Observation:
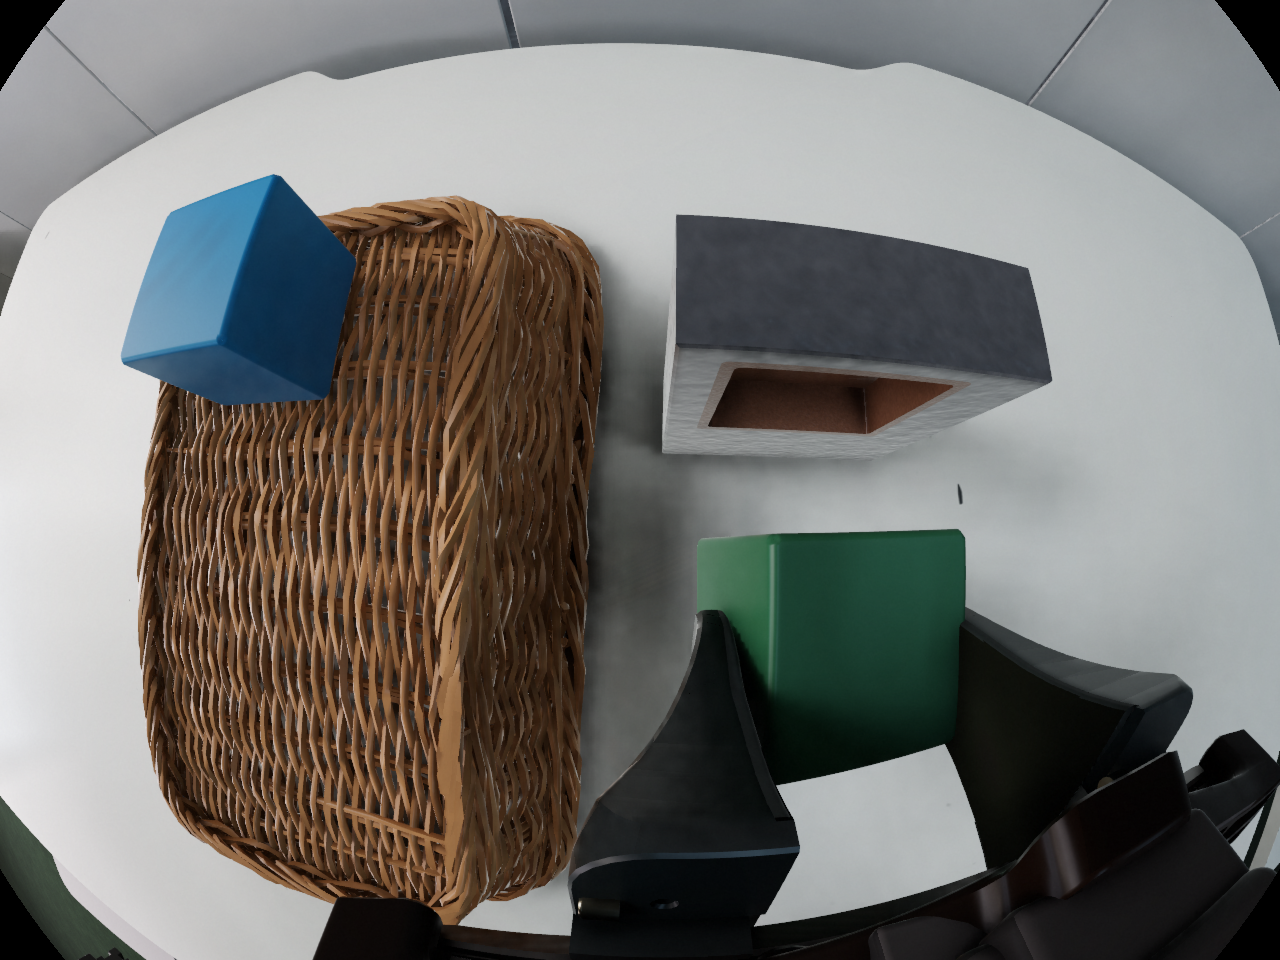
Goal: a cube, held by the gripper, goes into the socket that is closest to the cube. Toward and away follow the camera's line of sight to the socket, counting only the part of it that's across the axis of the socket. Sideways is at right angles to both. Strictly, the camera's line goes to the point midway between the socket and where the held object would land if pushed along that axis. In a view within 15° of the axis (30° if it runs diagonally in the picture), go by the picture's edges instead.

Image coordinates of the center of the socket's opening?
(817, 407)

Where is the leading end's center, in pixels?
(821, 535)

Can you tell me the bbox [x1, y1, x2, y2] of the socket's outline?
[707, 367, 956, 434]

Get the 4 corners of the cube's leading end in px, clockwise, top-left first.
(695, 538), (770, 533), (967, 528), (851, 535)

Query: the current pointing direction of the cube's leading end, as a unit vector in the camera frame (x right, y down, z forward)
[0.00, -0.99, 0.13]

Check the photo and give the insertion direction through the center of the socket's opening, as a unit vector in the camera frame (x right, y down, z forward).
[0.03, -0.99, 0.13]

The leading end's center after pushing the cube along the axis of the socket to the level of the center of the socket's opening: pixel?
(819, 402)

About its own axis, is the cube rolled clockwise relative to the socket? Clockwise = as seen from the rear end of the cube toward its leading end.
Yes

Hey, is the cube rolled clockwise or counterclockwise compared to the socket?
Clockwise

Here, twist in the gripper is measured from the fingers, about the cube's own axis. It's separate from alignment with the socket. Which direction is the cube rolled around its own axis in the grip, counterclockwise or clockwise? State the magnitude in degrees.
Clockwise, 9°

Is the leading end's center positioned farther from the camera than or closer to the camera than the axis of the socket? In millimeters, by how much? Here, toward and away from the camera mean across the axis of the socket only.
Closer, 5 mm

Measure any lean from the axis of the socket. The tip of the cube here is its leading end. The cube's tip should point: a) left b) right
b

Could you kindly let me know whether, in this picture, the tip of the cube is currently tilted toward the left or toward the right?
The tip is tilted toward the left.
